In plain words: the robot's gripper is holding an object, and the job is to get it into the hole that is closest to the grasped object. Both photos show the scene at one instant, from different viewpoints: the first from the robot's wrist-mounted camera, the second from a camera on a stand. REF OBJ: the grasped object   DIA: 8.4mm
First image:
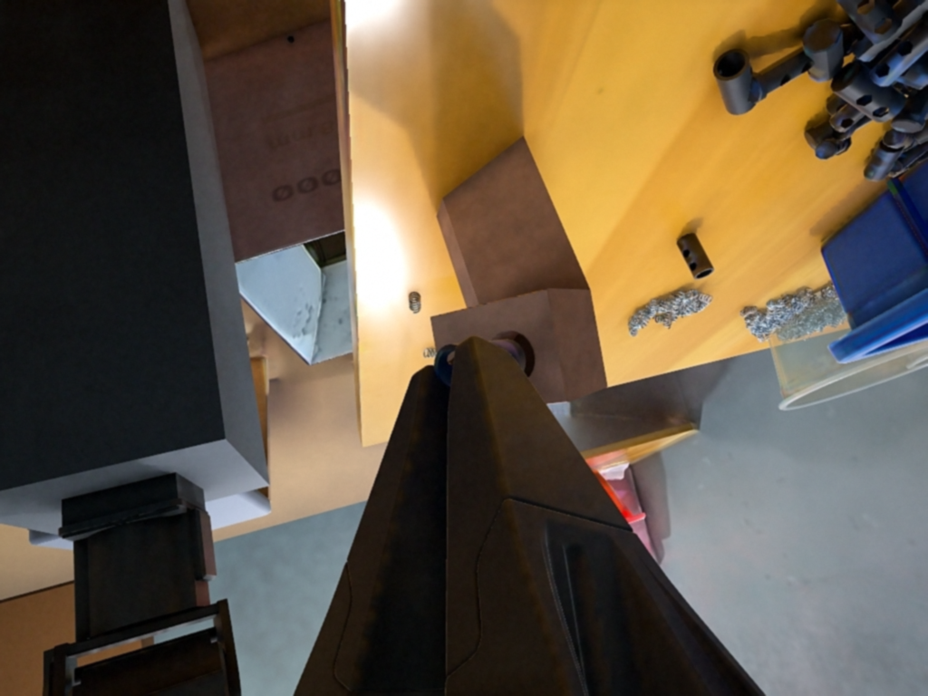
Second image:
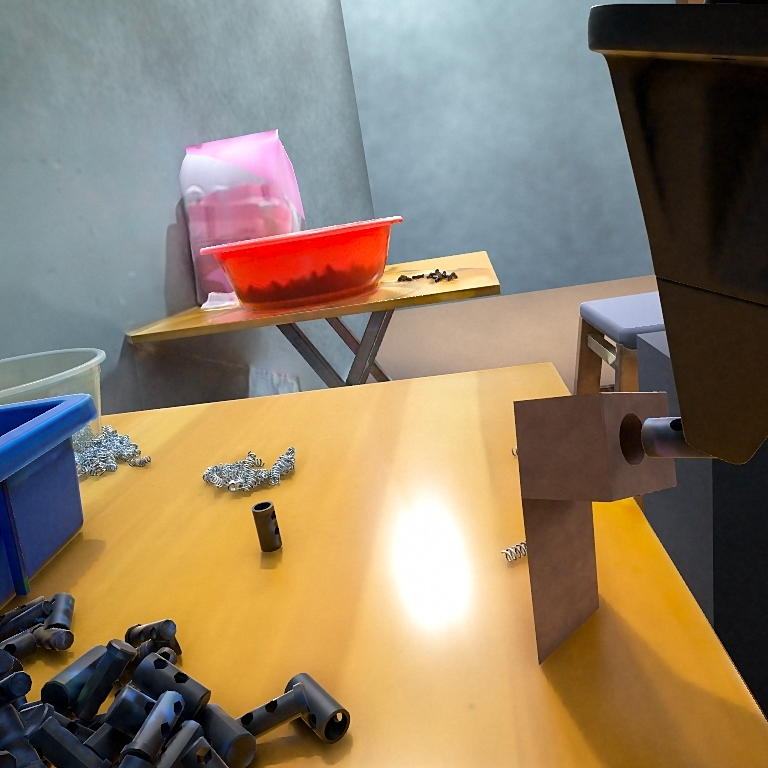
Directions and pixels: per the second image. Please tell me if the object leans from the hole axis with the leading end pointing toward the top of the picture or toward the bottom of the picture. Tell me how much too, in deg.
Up, 1.3 degrees

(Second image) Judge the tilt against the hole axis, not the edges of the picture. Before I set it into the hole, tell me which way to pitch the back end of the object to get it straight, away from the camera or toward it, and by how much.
Toward the camera by 4.8°

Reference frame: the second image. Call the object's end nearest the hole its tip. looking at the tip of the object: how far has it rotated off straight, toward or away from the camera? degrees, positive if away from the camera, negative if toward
-4.8°

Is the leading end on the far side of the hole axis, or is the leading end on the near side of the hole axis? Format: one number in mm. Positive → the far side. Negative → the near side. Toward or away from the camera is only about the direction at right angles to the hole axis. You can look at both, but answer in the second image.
-2.6

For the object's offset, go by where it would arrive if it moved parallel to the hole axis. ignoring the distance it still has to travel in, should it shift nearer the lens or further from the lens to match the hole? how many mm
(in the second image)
further from the lens, 2.6 mm
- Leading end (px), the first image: (509, 360)
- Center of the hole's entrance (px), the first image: (509, 358)
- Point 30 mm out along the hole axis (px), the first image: (421, 374)
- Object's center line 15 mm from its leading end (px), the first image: (462, 366)
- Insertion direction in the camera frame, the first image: [0.56, -0.08, 0.82]
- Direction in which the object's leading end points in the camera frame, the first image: [0.63, -0.06, 0.77]
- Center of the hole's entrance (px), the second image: (632, 439)
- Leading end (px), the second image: (648, 437)
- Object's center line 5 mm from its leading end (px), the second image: (672, 437)
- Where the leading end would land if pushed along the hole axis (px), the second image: (627, 438)
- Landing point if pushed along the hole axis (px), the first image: (520, 357)

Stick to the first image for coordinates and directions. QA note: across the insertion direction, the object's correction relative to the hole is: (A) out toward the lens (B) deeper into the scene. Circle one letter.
B
